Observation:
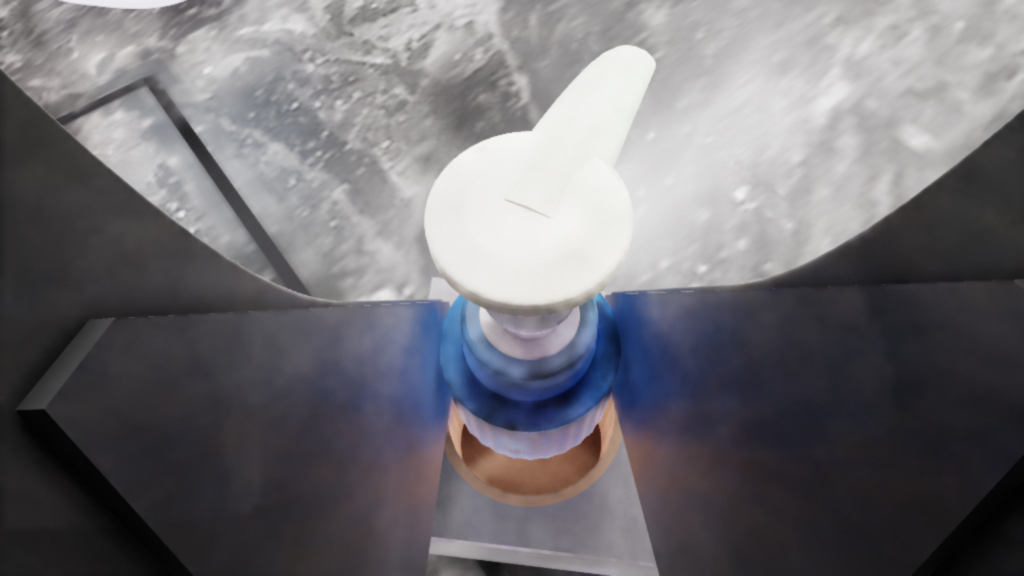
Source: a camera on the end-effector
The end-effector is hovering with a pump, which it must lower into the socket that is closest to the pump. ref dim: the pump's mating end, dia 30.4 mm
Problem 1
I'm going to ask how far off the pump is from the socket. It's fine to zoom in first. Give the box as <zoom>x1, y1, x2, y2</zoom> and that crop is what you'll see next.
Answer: <zoom>190, 36, 730, 576</zoom>
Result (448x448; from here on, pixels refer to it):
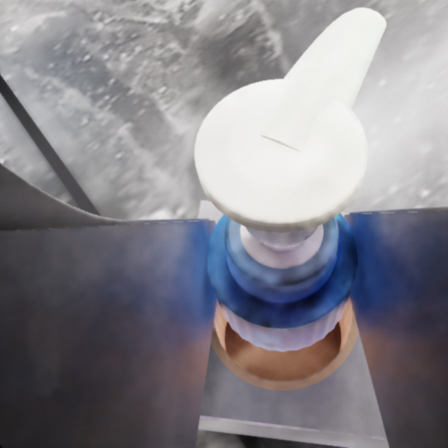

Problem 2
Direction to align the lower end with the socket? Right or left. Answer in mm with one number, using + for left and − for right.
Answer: 0.0

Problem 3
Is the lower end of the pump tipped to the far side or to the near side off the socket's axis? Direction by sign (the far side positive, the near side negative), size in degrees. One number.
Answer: 0

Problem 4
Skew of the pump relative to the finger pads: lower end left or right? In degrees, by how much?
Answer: 0°

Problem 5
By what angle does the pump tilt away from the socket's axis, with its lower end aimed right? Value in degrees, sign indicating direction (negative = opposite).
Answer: 0

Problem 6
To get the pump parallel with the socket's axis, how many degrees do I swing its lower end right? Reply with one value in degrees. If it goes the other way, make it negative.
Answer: 0

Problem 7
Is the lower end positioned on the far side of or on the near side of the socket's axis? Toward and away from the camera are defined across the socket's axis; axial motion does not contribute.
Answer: far side

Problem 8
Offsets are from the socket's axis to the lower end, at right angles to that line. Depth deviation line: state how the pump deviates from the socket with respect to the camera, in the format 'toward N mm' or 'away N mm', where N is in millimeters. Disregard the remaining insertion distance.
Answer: away 2.9 mm
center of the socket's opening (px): (282, 309)
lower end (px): (283, 286)
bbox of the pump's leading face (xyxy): [218, 229, 347, 351]
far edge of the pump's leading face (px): (283, 228)
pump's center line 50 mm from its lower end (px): (281, 172)
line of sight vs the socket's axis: 17°
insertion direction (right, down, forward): [0.03, 0.47, 0.88]
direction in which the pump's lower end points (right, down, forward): [0.03, 0.47, 0.88]
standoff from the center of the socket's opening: 8.1 mm
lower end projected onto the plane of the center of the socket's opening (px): (283, 297)
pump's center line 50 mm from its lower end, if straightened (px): (283, 172)
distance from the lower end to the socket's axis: 2.9 mm
